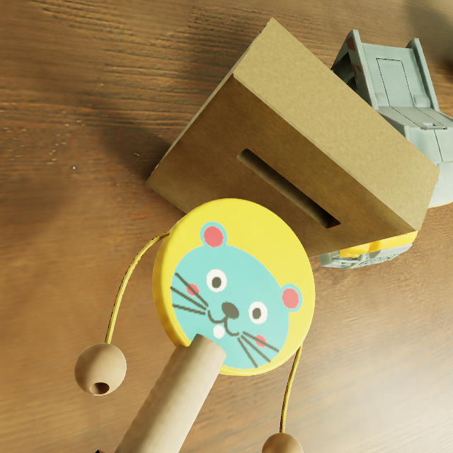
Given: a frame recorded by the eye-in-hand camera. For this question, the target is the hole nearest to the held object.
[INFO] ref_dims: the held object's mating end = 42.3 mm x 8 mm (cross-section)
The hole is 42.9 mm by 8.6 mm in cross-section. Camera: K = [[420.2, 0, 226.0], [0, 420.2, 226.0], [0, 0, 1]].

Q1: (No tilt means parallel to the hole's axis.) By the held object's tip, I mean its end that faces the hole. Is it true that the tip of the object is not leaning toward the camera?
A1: Yes
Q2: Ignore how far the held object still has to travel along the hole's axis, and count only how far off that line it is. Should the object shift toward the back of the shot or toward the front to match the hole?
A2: Toward the back
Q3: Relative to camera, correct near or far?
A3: Far
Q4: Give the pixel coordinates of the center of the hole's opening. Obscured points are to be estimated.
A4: [289, 190]
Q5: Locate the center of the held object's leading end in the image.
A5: [273, 220]
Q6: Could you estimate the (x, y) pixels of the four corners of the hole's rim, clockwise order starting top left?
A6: [235, 157], [246, 147], [342, 223], [326, 228]
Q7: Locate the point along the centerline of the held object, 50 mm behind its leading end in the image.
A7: [199, 357]
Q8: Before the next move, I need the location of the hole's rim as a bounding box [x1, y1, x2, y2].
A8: [235, 147, 342, 228]
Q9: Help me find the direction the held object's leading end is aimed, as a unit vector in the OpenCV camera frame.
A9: [0.45, -0.74, 0.50]
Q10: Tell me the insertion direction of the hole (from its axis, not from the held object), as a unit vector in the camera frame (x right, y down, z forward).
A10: [0.46, -0.79, 0.41]
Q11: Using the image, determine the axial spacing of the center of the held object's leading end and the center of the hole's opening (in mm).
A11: 14.3 mm
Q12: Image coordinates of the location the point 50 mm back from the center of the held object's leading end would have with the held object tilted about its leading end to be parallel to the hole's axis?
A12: [199, 361]
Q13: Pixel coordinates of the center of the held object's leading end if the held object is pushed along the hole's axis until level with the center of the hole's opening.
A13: [290, 187]
